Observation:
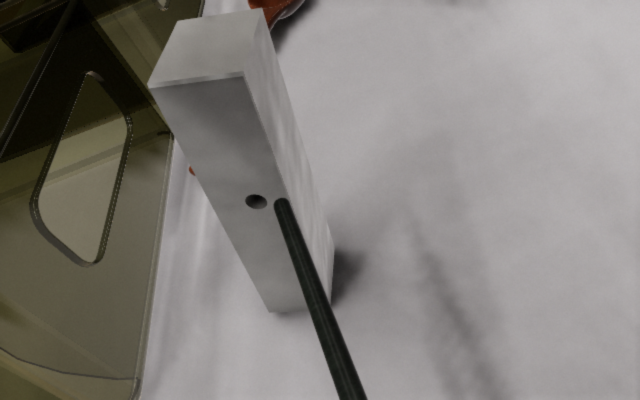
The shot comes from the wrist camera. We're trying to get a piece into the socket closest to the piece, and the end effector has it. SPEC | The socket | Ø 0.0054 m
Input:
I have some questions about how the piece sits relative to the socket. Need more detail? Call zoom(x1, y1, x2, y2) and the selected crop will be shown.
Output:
zoom(200, 120, 380, 300)
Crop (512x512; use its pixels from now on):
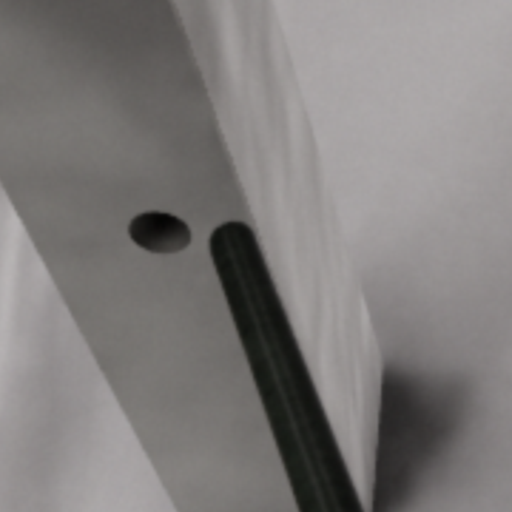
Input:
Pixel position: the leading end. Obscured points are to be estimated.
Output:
[228, 232]
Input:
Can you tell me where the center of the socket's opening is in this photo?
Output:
[159, 233]
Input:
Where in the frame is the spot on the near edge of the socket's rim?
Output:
[163, 212]
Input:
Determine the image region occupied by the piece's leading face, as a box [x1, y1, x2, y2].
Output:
[205, 214, 252, 250]
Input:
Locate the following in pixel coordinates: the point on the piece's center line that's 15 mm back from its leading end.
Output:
[279, 370]
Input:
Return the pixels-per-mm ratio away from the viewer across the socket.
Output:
7.6
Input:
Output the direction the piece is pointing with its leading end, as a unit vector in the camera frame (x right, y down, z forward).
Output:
[-0.30, -0.67, 0.68]
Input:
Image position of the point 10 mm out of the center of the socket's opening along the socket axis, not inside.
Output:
[140, 326]
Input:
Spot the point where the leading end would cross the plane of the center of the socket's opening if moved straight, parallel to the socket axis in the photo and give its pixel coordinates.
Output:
[235, 194]
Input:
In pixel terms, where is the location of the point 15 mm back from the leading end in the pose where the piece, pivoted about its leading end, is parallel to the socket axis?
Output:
[203, 385]
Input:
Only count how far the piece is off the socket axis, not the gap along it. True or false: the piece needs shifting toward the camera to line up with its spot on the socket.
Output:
False
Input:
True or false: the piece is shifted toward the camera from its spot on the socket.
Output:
True
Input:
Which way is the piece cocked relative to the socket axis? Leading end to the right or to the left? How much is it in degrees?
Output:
left, 21 deg
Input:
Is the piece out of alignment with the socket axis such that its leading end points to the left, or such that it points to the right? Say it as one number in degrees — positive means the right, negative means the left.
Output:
-21
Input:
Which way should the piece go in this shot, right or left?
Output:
It should go left.
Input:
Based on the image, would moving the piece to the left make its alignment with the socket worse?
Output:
No
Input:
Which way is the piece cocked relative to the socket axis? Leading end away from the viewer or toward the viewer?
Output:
away
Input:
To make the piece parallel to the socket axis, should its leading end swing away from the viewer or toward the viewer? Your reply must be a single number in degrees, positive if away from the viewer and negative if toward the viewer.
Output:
-8
